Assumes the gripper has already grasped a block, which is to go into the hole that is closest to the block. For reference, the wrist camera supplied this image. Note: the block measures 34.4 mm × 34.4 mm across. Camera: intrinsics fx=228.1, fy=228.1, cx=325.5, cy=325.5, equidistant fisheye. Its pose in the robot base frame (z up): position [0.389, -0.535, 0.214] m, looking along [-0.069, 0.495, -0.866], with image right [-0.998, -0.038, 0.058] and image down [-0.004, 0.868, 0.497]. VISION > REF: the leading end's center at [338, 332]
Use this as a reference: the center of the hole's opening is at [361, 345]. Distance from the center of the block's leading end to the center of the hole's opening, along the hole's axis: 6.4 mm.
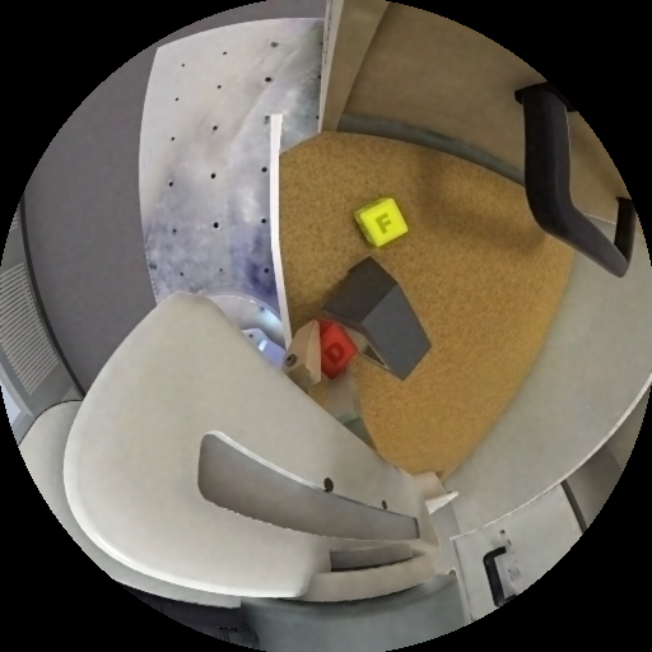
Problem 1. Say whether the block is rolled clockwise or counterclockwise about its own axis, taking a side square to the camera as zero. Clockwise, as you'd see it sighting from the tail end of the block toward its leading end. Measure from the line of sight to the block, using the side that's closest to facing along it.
Clockwise

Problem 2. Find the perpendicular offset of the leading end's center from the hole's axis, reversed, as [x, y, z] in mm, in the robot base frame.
[-15.4, 13.2, 7.9]

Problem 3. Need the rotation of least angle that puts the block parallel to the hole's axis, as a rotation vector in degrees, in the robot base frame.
[-4, 4, 1]

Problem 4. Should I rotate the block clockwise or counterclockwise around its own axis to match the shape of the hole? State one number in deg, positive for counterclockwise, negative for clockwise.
-1

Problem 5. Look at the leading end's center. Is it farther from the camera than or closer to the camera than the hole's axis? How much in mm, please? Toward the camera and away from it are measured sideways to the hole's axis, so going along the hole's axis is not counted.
Unclear from this view: somewhere between 14.0 mm closer and 7.0 mm farther. I'd look again from closer, or from another side.

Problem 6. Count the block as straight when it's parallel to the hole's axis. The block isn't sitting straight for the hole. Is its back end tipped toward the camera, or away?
Toward

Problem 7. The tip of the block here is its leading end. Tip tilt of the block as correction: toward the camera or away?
As correction, the tip should be tilted 5° toward the camera.

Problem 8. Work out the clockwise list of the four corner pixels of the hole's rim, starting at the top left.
[337, 324], [362, 335], [386, 367], [360, 352]

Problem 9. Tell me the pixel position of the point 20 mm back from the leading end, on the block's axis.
[322, 350]

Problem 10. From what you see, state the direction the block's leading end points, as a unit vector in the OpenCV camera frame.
[0.66, -0.71, 0.25]

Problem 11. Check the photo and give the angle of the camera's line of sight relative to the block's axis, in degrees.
75°

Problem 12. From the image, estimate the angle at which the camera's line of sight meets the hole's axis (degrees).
78°

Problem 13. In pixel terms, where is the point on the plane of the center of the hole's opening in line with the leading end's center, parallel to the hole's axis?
[343, 327]

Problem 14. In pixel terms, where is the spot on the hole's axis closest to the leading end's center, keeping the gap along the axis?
[356, 350]
